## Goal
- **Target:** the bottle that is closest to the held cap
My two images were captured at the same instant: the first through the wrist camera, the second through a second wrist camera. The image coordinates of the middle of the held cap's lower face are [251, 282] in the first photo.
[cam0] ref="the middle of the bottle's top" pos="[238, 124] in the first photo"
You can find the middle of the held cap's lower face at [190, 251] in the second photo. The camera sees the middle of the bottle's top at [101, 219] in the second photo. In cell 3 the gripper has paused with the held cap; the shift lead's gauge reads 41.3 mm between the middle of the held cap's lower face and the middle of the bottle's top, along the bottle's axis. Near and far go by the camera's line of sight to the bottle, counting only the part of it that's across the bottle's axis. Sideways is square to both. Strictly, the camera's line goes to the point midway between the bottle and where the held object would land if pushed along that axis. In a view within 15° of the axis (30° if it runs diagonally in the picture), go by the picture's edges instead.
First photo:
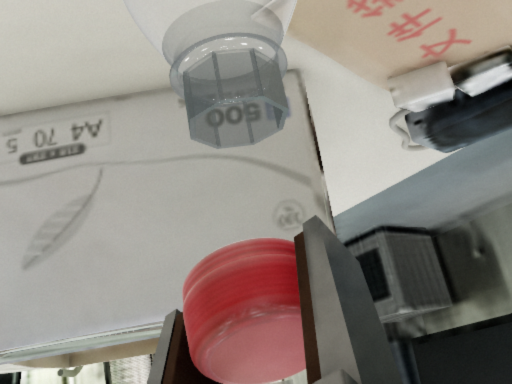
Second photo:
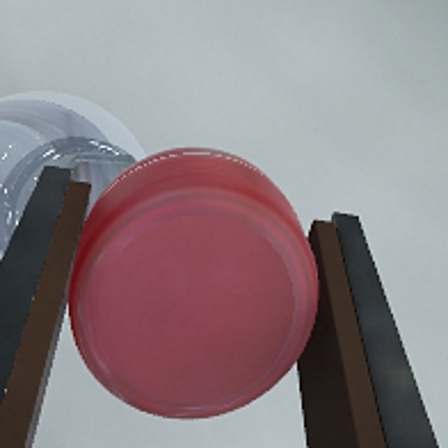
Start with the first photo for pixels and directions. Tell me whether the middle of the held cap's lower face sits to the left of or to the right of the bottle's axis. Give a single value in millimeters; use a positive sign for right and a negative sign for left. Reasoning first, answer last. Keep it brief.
Leading end at [251, 282], bottle at [238, 124]
Gap along the axis ≈ 41.3 mm
Pushed straight on, it lands at [223, 127]
Its miss has a component of 15.1 px left
Scale that way ≈ 3.86 px/mm
Offset = 15.1 / 3.86 = 3.9 mm
Final answer: -3.9
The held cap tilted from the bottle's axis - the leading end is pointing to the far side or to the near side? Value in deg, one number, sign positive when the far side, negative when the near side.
24
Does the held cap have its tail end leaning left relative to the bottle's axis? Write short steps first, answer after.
Leading end at [251, 282]
10 mm back along its center line: [260, 319]
If it were straight, that would be at [258, 326]
The difference has a component of 2.7 px right
At about 4.54 px/mm, that's 2.7 / 4.54 = 0.6 mm
Its tail end leans asin(0.6 / 10) = 3° that way, so its leading end points left
Final answer: no
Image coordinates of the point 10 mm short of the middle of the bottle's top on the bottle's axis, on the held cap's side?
[245, 158]
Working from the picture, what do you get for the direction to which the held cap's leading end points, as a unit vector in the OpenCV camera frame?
[-0.20, -0.68, 0.70]
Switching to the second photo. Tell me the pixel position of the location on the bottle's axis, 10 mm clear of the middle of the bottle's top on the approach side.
[115, 222]
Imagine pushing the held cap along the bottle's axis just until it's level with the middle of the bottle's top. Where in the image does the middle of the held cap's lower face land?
[116, 231]
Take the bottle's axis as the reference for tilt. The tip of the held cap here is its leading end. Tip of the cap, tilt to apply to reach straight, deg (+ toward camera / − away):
13°
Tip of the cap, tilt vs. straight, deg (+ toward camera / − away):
-13°
